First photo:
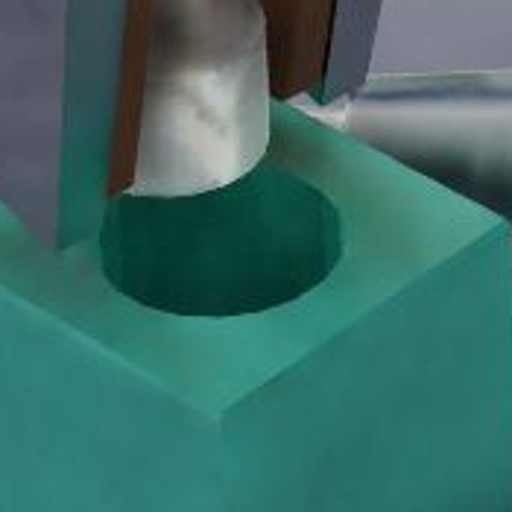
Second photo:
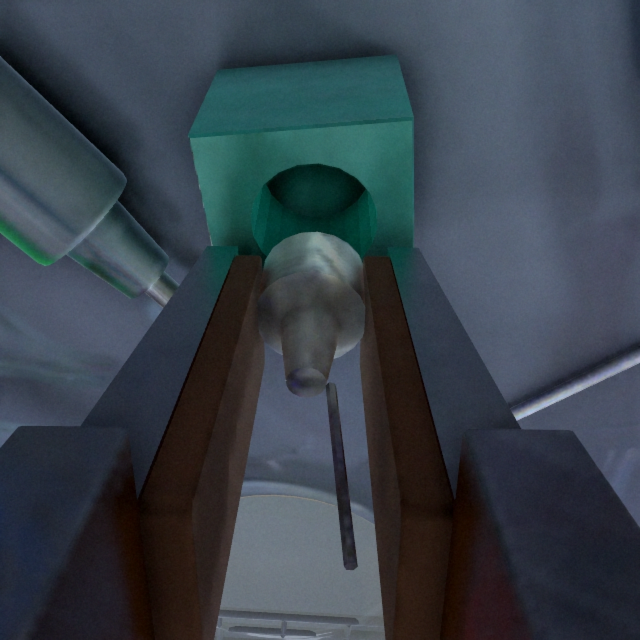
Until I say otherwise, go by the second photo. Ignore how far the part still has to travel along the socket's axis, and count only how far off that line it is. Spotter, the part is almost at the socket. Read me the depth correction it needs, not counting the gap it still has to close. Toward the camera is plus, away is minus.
+4.5 mm
